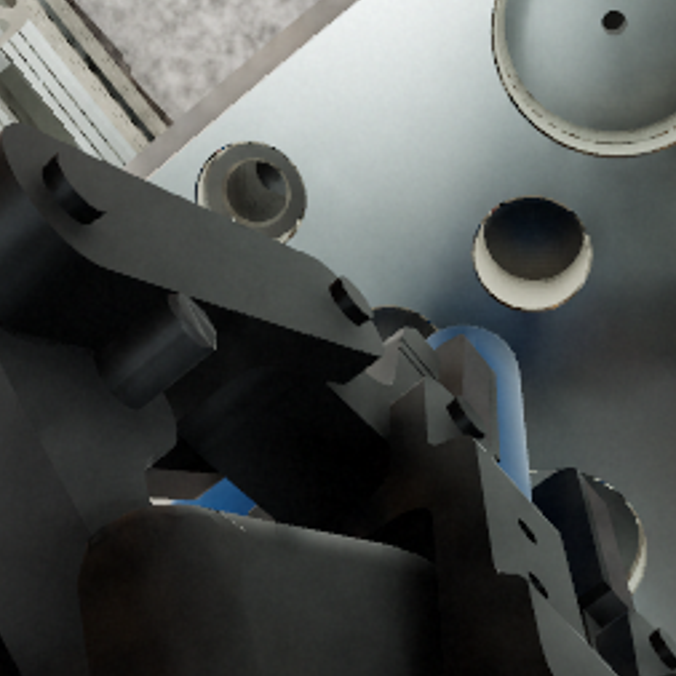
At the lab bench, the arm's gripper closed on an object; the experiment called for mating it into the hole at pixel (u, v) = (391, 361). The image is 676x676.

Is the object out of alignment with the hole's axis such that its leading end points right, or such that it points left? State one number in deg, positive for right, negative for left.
-3
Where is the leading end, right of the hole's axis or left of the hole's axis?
Right
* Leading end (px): (464, 376)
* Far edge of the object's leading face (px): (448, 425)
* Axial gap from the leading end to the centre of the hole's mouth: 1.3 mm
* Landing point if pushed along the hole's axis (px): (464, 373)
